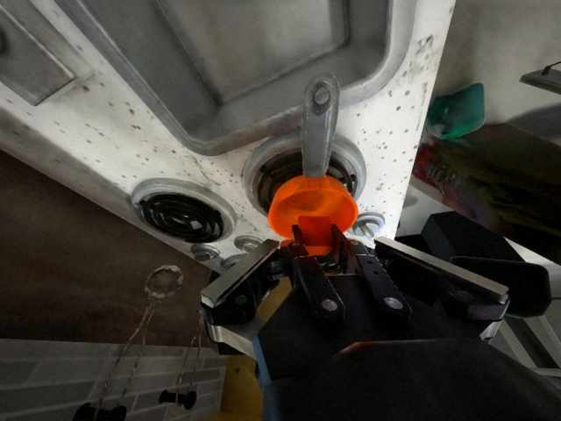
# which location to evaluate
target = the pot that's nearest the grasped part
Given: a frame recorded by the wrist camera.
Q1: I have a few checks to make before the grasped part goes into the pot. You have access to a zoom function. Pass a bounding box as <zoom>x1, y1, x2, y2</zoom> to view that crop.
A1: <zoom>230, 150, 380, 300</zoom>
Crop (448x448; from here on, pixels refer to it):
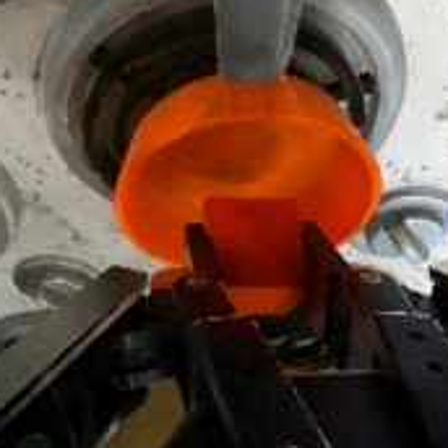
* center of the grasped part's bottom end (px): (242, 217)
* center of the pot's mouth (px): (244, 210)
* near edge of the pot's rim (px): (234, 122)
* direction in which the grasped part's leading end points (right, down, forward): [-0.01, -0.87, 0.50]
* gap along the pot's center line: 3 mm
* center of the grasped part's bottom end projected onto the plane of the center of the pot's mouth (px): (242, 210)
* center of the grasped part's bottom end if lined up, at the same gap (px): (244, 217)
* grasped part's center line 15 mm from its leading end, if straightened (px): (247, 255)
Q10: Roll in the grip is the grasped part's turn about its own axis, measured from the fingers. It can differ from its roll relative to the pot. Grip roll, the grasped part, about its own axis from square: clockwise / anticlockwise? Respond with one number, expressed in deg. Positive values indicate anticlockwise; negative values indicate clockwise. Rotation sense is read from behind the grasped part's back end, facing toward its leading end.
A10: -3
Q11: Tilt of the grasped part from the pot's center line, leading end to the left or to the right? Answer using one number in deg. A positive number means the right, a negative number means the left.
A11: 0
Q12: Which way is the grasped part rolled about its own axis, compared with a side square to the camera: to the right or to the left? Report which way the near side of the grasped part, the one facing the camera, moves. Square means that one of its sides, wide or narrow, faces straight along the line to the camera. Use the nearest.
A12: right
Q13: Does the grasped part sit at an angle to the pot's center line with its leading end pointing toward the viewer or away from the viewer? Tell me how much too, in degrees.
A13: toward, 10 deg
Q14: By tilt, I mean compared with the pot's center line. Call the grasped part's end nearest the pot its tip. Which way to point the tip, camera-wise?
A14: Away from the camera.
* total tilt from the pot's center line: 10 deg
